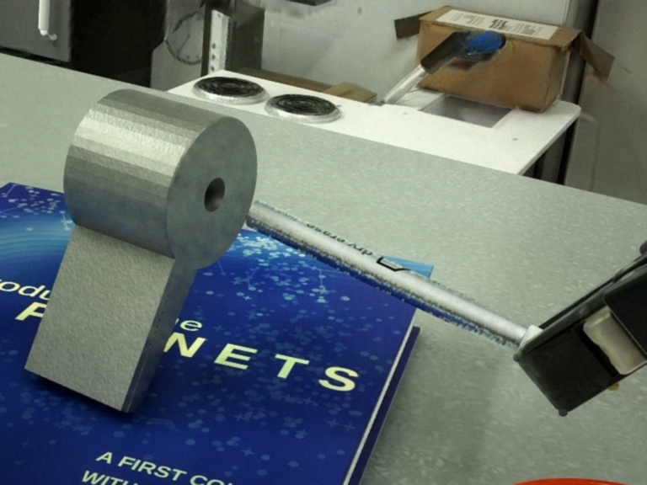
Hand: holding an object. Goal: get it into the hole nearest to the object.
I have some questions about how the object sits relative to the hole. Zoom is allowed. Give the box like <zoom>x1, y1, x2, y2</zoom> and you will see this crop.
<zoom>150, 100, 330, 280</zoom>
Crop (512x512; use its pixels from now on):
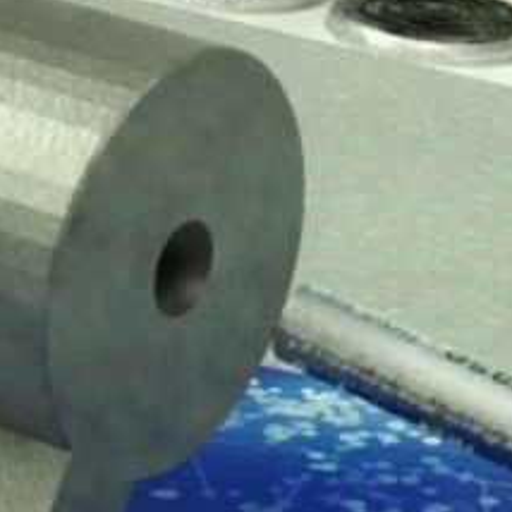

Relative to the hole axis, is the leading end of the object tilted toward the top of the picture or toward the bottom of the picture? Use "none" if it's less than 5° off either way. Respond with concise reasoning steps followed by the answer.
Leading end at (292, 319)
20 mm back along its center line: (438, 388)
If it were straight, that would be at (441, 367)
The difference has a component of 21.1 px toward the bottom of the picture
At about 8.85 px/mm, that's 21.1 / 8.85 = 2.4 mm
Its back end leans asin(2.4 / 20) = 7° that way, so its leading end points toward the top of the picture
So: Up

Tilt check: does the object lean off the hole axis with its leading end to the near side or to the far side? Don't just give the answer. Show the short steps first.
If it were straight, the object would be seen about 61° from end-on
It's seen about 65° from end-on
Its back end leans 65 - 61 = 4° to the far side, so its leading end points to the near side
So: Near side

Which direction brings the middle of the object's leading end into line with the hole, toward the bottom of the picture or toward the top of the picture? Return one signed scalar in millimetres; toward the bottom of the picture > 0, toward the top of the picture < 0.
-1.7

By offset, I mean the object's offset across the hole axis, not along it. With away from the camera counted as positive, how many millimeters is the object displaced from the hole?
4.2 mm

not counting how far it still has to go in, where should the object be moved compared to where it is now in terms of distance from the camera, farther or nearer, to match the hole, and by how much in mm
nearer, 4.2 mm
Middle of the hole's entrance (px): (183, 269)
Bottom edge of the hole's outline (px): (168, 317)
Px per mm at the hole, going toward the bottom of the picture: 8.6
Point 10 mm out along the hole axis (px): (255, 291)
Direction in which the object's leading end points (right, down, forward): [-0.85, -0.40, 0.35]
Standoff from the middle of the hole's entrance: 13.5 mm
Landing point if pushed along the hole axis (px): (196, 288)
